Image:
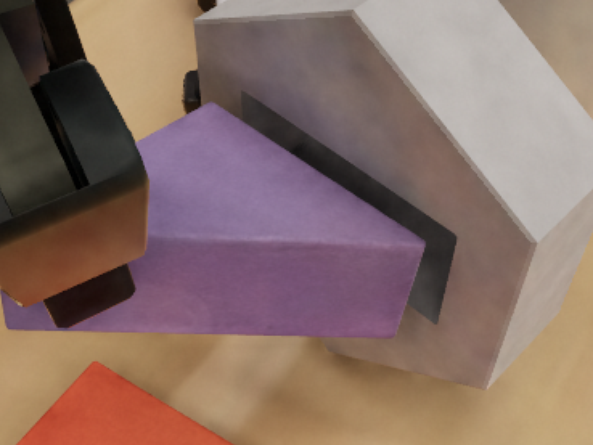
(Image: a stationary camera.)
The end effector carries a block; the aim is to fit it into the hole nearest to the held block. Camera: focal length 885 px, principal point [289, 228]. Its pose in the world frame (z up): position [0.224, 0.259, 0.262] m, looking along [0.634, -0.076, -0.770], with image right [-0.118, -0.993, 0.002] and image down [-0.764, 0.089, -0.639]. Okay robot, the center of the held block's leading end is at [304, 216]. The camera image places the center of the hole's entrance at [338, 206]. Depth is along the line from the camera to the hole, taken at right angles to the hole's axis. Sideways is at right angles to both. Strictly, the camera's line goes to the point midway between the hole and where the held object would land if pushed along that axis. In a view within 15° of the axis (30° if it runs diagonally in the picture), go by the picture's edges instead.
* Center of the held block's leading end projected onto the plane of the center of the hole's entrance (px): [322, 201]
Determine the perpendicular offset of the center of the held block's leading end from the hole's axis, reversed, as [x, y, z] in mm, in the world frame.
[-4.5, -3.6, 2.5]
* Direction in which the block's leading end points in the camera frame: [0.65, -0.49, 0.59]
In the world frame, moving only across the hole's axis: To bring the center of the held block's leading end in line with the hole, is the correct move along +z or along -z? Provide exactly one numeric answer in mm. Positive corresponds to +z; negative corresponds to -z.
2.5
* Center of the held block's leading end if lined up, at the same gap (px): [319, 221]
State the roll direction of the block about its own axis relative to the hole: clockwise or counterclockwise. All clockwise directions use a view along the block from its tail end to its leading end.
Clockwise
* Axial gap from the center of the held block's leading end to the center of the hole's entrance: 7.7 mm
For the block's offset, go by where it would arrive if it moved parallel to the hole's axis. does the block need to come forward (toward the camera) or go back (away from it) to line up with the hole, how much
forward, 5.0 mm
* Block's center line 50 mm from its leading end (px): [174, 313]
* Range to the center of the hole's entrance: 24.6 cm
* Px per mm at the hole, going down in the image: 3.6
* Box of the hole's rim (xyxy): [240, 88, 458, 325]
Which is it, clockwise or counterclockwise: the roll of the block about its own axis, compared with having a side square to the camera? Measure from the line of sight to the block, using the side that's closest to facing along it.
Counterclockwise
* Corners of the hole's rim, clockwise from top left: [240, 88], [458, 235], [436, 325], [245, 184]
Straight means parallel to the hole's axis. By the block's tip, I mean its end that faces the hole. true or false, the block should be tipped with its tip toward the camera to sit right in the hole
true
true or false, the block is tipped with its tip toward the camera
false
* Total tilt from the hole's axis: 9°
